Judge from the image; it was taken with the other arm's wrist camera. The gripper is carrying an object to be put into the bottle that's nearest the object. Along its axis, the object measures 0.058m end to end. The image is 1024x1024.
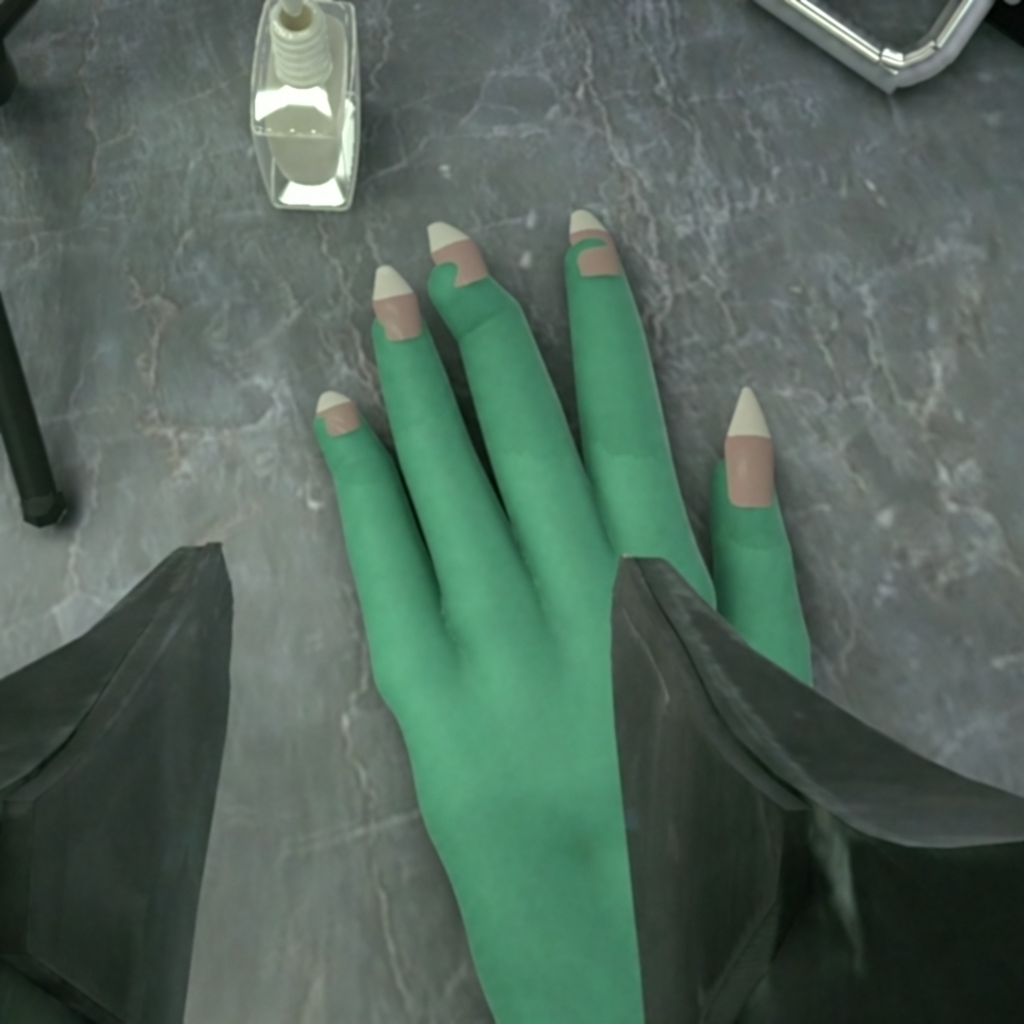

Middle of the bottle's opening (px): (296, 16)
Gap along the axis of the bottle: 1.2 mm

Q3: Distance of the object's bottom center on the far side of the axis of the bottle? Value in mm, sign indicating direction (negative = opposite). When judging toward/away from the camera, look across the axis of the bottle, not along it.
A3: +0.3

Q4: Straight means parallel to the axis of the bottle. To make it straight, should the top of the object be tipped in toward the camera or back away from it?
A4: It should be tipped 7 degrees back away from the camera.
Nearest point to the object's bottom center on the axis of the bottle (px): (295, 12)
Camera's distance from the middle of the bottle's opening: 26.3 cm

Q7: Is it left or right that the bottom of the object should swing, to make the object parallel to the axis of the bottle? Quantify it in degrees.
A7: Left, 5°

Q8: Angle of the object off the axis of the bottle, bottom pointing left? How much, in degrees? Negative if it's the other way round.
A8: -5
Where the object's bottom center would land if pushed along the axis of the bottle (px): (297, 15)
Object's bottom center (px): (296, 11)
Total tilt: 9°
